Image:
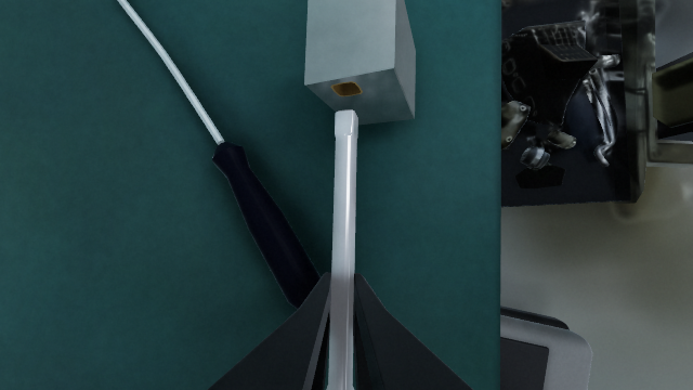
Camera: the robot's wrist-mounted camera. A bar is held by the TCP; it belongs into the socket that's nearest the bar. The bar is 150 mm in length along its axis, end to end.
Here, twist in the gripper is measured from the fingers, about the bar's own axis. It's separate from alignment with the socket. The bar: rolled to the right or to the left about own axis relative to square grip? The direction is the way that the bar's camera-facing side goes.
Left

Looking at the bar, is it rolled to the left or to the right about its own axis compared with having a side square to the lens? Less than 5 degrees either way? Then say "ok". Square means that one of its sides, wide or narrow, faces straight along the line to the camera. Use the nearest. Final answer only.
Left

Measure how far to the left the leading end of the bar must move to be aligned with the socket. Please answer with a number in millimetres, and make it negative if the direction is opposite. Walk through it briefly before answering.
Leading end at (346, 113), socket at (346, 89)
Gap along the axis ≈ 7.6 mm
Pushed straight in, it lands at (347, 97)
Its miss has a component of 0.7 px to the right
Scale that way ≈ 2.17 px/mm
Offset = 0.7 / 2.17 = 0.3 mm
So: 0.3

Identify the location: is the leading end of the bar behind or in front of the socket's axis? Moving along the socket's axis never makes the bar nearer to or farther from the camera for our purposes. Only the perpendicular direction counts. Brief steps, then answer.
Leading end at (346, 113), socket at (346, 89)
Gap along the axis ≈ 7.6 mm
Pushed straight in, it lands at (347, 97)
Its miss has a component of 8.2 px away from the viewer
Scale that way ≈ 1.01 px/mm
Offset = 8.2 / 1.01 = 8.1 mm
So: Behind

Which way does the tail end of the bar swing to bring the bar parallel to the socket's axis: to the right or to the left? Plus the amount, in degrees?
0 degrees

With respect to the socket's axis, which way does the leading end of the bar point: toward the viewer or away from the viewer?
Away

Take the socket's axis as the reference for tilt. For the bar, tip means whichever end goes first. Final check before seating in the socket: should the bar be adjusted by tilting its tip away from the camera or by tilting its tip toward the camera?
It should be adjusted by tilting its tip 4° toward the camera.

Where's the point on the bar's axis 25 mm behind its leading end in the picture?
(345, 164)

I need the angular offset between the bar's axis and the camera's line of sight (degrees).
64

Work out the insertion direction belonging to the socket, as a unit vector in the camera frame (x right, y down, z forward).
[0.03, -1.00, 0.06]
